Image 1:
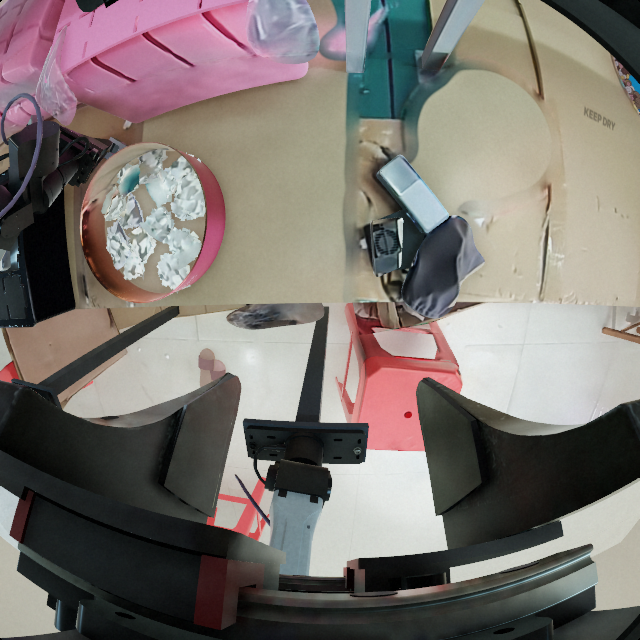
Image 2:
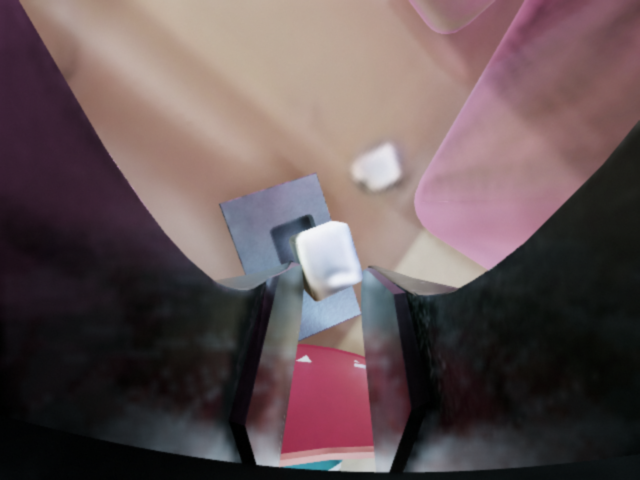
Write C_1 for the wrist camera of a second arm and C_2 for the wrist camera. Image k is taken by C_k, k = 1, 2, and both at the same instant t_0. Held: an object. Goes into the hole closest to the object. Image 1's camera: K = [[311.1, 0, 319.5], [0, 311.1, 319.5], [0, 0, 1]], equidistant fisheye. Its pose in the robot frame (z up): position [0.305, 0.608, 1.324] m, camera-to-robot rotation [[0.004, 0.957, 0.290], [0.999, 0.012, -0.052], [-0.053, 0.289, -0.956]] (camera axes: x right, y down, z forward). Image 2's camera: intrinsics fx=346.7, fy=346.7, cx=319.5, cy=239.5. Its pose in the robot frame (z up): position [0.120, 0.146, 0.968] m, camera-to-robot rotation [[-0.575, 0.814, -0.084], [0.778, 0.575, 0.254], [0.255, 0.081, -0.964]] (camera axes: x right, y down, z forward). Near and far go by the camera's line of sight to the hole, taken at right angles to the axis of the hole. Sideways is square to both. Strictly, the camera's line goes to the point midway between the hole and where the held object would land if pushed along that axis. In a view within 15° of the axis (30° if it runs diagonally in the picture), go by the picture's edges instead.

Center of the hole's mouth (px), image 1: (114, 149)
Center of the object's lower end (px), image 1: (107, 146)
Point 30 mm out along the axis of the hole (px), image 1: (104, 146)
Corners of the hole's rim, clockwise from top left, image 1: (113, 142), (119, 146), (115, 155), (108, 151)
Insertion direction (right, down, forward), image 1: [0.05, -0.29, 0.96]
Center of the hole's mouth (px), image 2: (298, 245)
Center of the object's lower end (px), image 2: (320, 256)
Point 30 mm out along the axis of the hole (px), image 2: (315, 253)
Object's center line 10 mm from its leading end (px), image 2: (327, 260)
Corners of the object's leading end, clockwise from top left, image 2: (286, 236), (335, 219), (352, 275), (305, 293)
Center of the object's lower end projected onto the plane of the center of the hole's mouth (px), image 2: (306, 249)
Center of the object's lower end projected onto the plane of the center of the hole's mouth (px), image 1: (115, 148)
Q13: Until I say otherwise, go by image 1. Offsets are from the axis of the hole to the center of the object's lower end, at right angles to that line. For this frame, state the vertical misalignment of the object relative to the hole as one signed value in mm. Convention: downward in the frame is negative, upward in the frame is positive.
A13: +2.1 mm
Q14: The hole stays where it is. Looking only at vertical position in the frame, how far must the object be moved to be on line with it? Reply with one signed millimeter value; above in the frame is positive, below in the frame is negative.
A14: -2.1 mm
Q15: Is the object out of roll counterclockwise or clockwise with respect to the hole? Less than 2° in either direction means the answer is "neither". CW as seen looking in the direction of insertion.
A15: neither
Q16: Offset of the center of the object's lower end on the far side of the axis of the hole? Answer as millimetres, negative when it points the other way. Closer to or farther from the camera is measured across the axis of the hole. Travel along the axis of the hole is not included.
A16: -3.2
